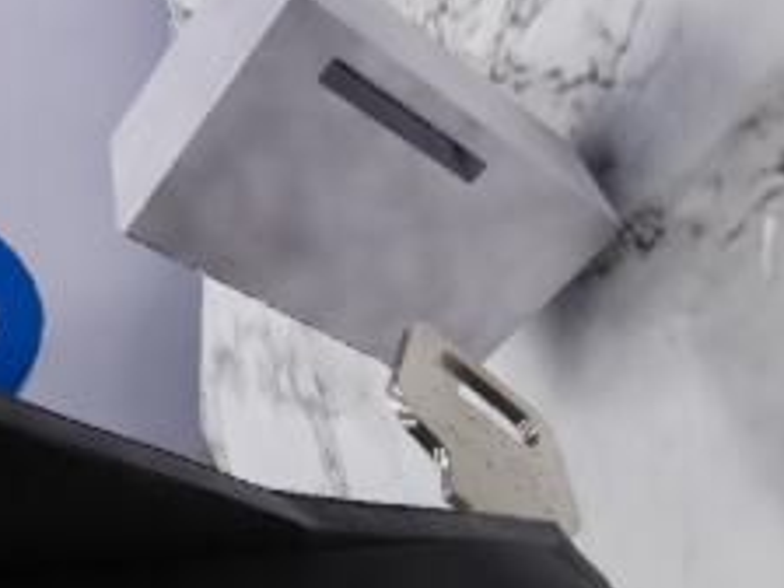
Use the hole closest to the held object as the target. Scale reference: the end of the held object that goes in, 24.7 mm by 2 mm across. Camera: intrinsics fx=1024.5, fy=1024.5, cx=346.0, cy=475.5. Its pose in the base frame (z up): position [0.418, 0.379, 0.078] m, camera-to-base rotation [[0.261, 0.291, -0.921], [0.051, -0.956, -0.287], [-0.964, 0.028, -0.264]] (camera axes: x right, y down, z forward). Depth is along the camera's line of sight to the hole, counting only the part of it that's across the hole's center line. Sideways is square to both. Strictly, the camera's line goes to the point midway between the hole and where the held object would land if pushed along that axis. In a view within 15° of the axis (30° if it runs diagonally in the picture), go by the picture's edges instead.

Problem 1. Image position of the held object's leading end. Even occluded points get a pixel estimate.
[481, 374]
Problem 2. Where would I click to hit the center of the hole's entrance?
[406, 124]
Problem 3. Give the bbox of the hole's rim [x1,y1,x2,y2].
[316, 56, 488, 185]
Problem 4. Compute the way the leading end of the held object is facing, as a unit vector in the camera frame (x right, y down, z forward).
[0.06, -0.61, 0.79]
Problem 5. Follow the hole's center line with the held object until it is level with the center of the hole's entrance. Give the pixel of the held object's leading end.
[409, 207]
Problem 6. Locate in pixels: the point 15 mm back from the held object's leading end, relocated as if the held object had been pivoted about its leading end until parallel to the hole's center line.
[523, 472]
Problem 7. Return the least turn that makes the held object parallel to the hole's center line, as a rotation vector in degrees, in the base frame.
[8, 14, -8]
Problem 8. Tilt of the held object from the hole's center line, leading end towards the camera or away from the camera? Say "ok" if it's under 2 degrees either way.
Away
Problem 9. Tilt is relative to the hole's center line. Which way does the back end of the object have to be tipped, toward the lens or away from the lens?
Away from the lens
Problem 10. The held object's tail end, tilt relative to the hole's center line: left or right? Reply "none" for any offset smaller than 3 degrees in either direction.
Left
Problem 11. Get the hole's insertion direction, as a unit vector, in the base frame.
[-0.87, 0.50, 0.00]
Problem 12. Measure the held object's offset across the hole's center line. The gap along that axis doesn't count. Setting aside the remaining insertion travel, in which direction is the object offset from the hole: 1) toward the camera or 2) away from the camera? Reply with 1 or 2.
2
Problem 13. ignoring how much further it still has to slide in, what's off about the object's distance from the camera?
it's too far
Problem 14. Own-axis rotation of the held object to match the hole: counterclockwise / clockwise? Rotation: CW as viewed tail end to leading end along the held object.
Counterclockwise
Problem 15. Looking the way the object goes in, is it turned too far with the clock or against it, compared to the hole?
With it
